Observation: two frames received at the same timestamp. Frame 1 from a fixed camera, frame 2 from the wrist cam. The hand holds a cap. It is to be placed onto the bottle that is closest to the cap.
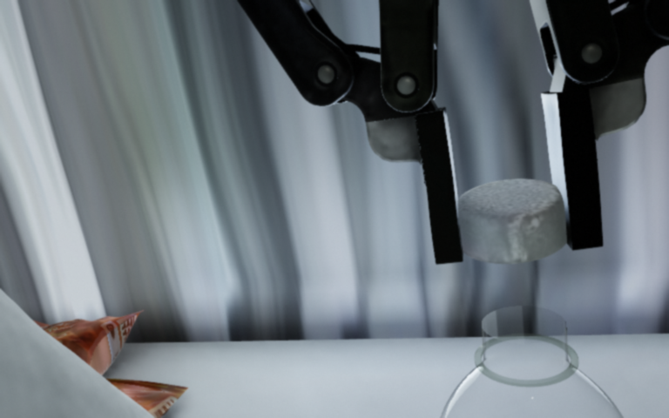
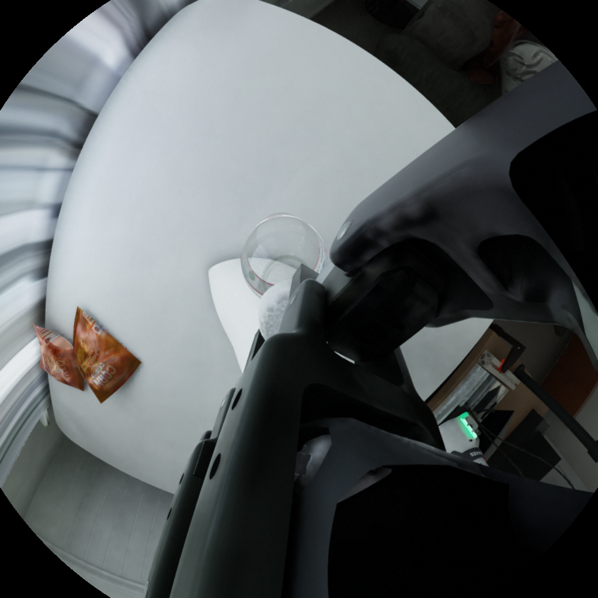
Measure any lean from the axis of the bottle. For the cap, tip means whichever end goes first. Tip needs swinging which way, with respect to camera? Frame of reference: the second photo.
Away from the camera.
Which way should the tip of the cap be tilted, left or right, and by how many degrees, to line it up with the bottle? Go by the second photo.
Right, 4 degrees
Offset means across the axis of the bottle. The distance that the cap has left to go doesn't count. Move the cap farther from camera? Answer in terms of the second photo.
No
